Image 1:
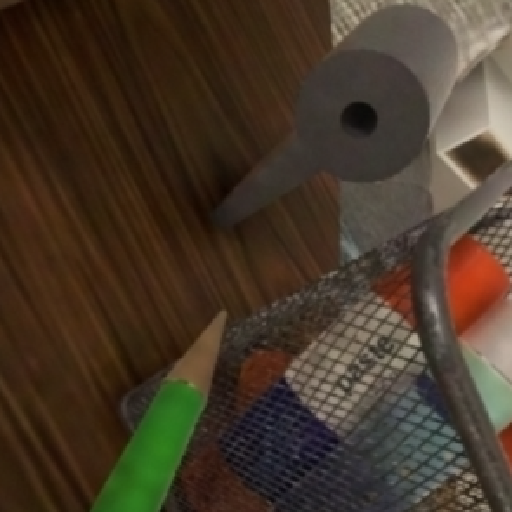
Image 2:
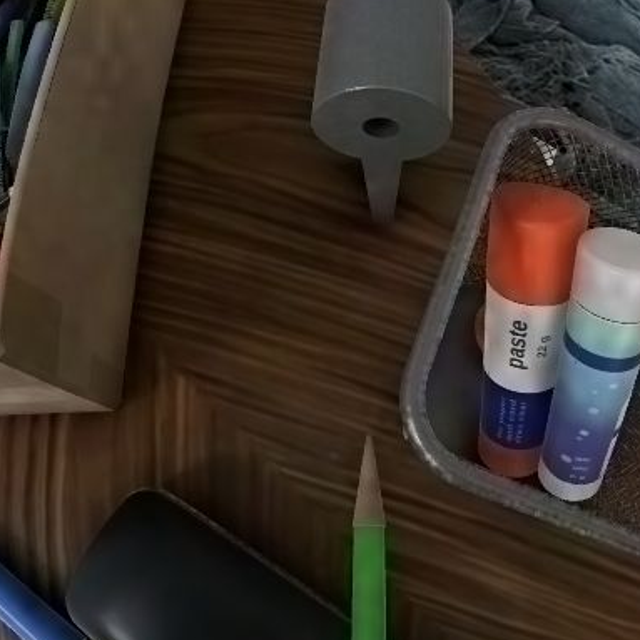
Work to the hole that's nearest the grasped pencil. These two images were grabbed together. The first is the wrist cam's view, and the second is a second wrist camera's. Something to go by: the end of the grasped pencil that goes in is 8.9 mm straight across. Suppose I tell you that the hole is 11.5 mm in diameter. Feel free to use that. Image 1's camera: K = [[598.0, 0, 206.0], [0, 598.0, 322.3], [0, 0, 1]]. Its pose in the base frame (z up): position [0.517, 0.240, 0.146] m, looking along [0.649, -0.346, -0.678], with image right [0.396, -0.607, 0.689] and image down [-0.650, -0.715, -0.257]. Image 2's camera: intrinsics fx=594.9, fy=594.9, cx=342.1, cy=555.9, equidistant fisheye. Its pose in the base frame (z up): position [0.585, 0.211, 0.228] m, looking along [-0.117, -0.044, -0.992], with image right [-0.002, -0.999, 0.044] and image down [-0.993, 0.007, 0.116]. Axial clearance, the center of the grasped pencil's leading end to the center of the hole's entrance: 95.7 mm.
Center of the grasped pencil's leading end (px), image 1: (224, 312)
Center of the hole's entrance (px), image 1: (358, 120)
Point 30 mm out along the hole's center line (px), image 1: (329, 160)
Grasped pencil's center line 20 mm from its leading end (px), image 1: (191, 378)
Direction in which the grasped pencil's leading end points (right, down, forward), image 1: [0.32, -0.61, 0.73]
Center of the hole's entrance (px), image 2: (381, 128)
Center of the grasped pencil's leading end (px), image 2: (369, 435)
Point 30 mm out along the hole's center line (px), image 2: (375, 210)
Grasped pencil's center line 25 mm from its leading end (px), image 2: (369, 526)
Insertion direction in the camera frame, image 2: [0.07, -0.99, -0.11]
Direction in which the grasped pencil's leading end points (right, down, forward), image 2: [0.00, -1.00, 0.00]
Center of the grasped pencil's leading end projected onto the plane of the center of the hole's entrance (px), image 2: (389, 135)
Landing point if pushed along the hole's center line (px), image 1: (352, 134)
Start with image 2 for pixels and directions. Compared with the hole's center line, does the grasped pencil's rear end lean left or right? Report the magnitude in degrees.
4° right
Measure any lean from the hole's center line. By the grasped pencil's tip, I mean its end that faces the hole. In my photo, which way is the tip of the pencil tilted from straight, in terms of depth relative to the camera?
Away from the camera
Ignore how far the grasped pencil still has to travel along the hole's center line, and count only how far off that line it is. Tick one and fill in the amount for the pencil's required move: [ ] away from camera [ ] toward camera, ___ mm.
Toward camera, 4.1 mm
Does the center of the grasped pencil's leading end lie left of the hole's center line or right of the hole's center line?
Right
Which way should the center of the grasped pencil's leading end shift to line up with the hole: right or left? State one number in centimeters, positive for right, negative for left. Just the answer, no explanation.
-0.26
